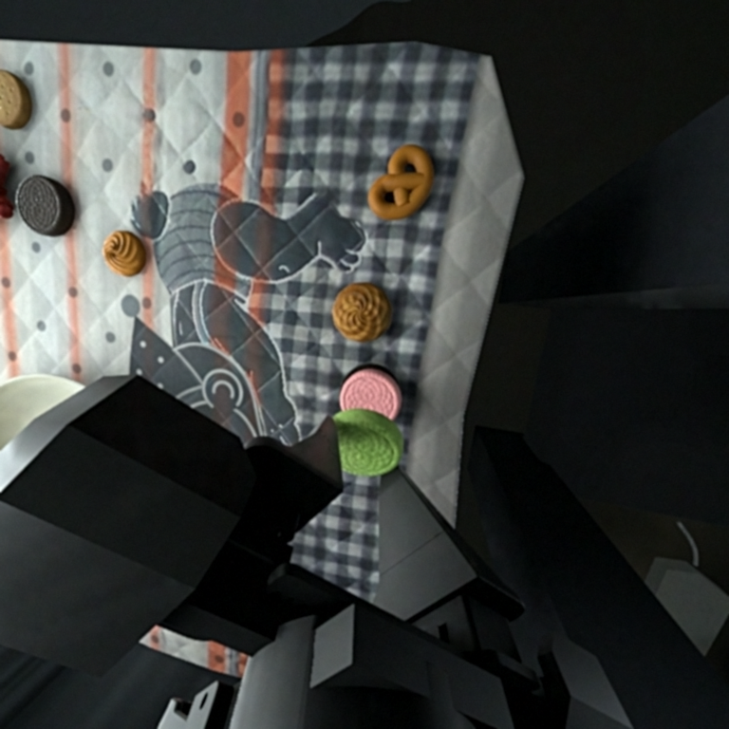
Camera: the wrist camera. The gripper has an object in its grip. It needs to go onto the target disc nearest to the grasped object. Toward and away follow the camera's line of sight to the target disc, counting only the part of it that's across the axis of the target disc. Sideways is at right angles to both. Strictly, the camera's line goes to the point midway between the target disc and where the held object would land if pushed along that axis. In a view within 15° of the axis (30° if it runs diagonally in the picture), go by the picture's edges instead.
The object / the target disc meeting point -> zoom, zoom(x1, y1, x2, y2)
zoom(290, 320, 450, 480)
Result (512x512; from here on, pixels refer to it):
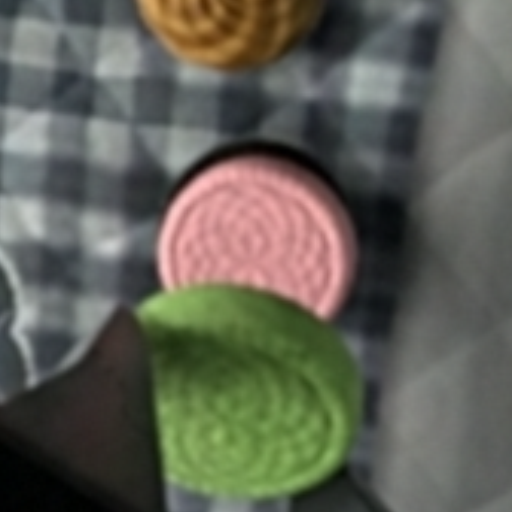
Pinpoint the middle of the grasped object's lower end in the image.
(236,373)
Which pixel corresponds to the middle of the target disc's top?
(252,262)
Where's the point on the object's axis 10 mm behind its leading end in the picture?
(226,420)
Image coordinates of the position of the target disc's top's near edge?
(297,180)
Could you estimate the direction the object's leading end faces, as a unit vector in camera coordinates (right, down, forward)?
[0.15, -0.56, 0.81]
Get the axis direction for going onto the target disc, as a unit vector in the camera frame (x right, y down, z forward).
[0.18, -0.16, 0.97]
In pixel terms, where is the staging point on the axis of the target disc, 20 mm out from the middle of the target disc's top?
(234,293)
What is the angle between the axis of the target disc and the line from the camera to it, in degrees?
19 deg
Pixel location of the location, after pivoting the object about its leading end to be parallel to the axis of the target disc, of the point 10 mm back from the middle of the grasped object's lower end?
(224,397)
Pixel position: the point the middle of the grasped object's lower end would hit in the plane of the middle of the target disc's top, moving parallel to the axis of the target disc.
(271,300)
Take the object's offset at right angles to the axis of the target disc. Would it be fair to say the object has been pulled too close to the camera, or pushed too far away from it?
pushed
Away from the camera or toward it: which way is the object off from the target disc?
away
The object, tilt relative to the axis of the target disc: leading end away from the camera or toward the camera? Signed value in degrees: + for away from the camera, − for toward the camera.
-22
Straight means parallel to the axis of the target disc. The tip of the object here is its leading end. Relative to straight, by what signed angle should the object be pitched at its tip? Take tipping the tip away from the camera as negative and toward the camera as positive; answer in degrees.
-22°
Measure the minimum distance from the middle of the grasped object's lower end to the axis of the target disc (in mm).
9 mm
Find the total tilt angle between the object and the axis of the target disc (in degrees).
25 deg
